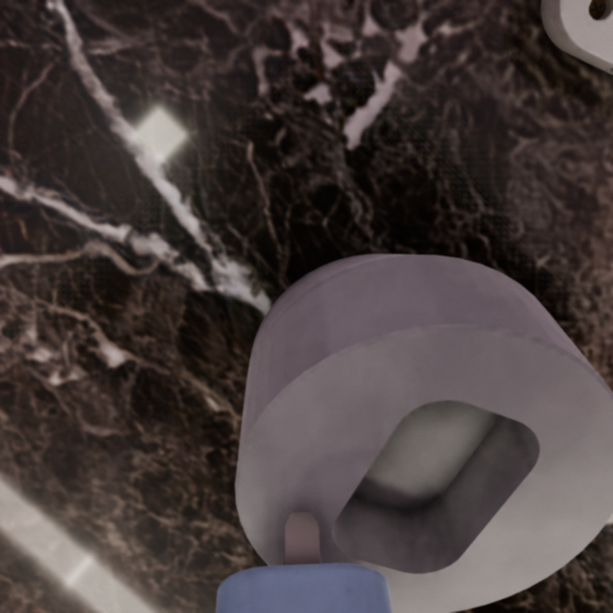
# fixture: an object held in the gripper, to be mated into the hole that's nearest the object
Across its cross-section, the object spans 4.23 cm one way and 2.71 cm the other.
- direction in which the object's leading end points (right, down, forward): [-0.04, -0.66, 0.75]
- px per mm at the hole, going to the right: 5.2
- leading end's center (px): (301, 530)
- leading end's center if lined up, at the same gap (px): (435, 508)
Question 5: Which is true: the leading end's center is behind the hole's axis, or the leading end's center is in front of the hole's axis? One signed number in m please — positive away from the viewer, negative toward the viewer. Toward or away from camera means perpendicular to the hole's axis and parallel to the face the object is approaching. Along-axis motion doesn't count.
0.001
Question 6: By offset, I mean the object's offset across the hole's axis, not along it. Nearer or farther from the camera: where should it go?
nearer
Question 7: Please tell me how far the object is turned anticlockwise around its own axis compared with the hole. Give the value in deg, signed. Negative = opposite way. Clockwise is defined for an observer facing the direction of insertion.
25
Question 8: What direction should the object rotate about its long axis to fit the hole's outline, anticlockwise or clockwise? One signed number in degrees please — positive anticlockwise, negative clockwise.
-25
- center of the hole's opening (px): (431, 495)
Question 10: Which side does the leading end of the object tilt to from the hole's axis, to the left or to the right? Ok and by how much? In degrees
right, 1°
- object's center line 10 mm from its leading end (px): (303, 583)
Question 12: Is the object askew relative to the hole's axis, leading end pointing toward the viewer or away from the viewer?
toward
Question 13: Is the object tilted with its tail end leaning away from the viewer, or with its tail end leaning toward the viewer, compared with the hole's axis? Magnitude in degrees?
away, 13°
